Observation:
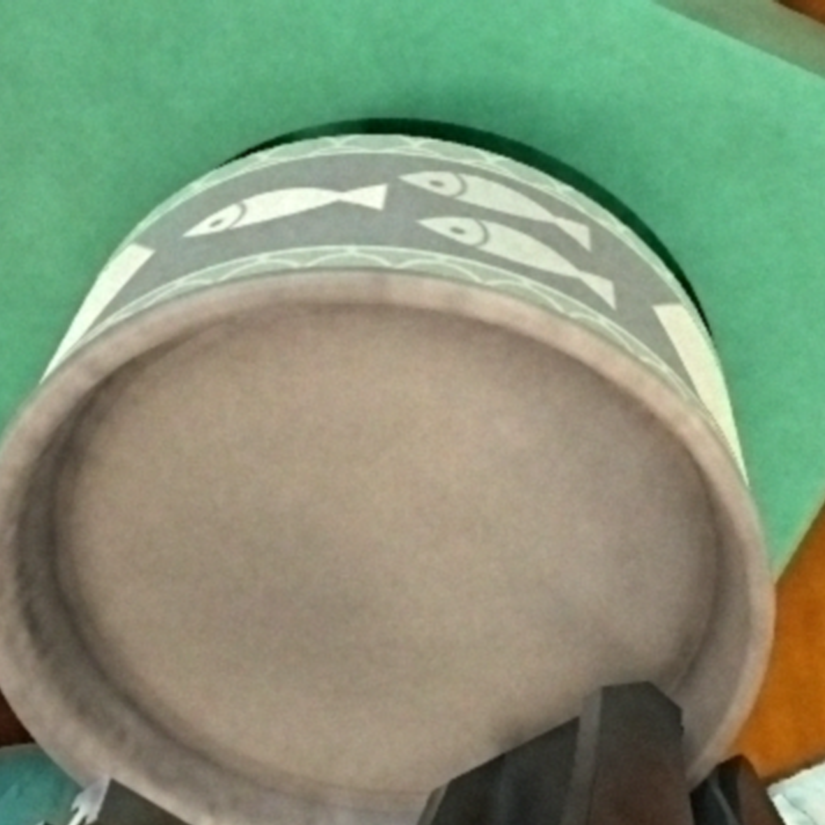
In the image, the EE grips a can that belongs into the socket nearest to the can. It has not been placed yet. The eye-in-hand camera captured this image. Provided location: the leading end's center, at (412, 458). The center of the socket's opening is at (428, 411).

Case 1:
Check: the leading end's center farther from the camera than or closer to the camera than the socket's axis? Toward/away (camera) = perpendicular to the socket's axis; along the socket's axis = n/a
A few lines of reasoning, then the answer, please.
Leading end at (412, 458), socket at (428, 411)
Gap along the axis ≈ 18.0 mm
Pushed straight in, it lands at (428, 364)
Its miss has a component of 46.3 px closer to the camera
Scale that way ≈ 7.55 px/mm
Offset = 46.3 / 7.55 = 6.1 mm
Answer: closer

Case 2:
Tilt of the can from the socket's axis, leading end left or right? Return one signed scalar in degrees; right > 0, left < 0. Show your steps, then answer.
Leading end at (412, 458)
20 mm back along its center line: (398, 574)
If it were straight, that would be at (390, 584)
The difference has a component of 6.1 px right
At about 11.28 px/mm, that's 6.1 / 11.28 = 0.5 mm
Its tail end leans asin(0.5 / 20) = 1° that way, so its leading end points left
Answer: -1

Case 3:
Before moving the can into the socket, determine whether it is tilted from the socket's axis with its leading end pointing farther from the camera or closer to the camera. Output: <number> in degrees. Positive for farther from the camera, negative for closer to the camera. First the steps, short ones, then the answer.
Leading end at (412, 458)
20 mm back along its center line: (398, 574)
If it were straight, that would be at (390, 584)
The difference has a component of 10.5 px closer to the camera
At about 8.35 px/mm, that's 10.5 / 8.35 = 1.3 mm
Its tail end leans asin(1.3 / 20) = 4° that way, so its leading end points farther from the camera
Answer: 4

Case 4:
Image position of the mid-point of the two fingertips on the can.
(614, 771)

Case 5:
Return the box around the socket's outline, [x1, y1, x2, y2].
[118, 119, 719, 630]

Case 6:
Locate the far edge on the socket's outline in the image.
(392, 626)

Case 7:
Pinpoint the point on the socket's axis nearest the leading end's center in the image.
(413, 506)
